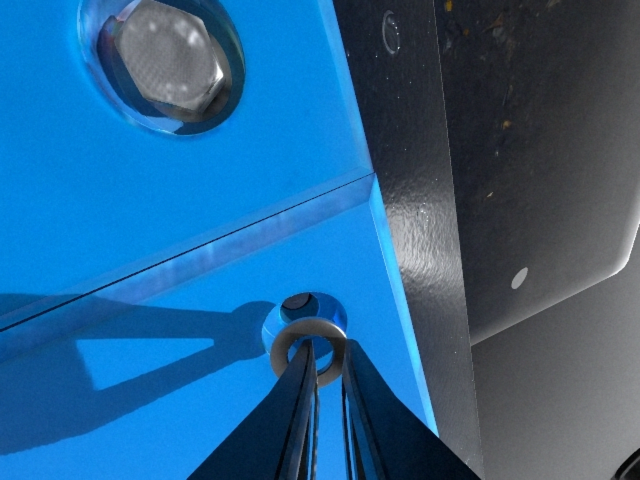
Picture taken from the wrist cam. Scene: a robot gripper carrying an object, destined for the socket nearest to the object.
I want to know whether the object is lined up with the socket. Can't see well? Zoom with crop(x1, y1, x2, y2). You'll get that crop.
crop(220, 250, 390, 420)
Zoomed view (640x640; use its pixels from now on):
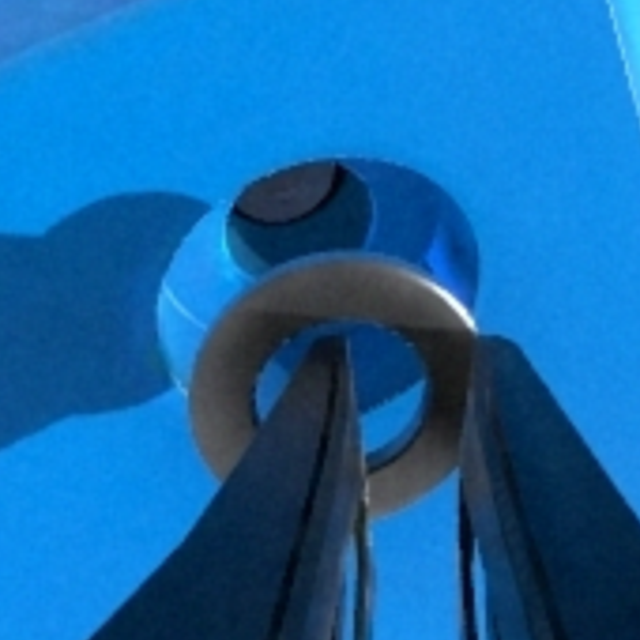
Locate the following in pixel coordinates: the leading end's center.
(340, 383)
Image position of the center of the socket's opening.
(324, 301)
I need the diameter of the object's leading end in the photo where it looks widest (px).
298
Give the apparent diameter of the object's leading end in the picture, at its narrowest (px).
258
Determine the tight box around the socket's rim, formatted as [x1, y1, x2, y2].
[157, 159, 478, 429]
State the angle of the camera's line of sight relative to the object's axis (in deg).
37
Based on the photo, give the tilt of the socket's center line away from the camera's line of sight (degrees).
42
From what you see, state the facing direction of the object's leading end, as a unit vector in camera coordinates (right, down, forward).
[-0.11, -0.20, 0.97]
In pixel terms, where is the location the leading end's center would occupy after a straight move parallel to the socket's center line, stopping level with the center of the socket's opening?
(305, 267)
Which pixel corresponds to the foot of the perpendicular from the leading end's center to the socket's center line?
(361, 420)
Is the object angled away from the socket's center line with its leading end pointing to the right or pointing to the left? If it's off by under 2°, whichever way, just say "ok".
Right
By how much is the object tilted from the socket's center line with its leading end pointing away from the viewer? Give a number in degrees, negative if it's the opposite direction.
10
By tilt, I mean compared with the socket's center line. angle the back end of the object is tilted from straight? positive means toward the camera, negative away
+10°
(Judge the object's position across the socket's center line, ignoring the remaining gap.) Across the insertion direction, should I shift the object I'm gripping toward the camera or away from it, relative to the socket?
I should shift it away from the camera.
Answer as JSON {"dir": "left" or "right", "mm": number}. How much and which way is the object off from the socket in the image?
{"dir": "left", "mm": 1.0}
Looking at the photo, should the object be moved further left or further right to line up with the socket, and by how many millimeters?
Further right, 1.0 mm
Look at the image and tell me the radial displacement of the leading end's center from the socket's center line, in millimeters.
6.0
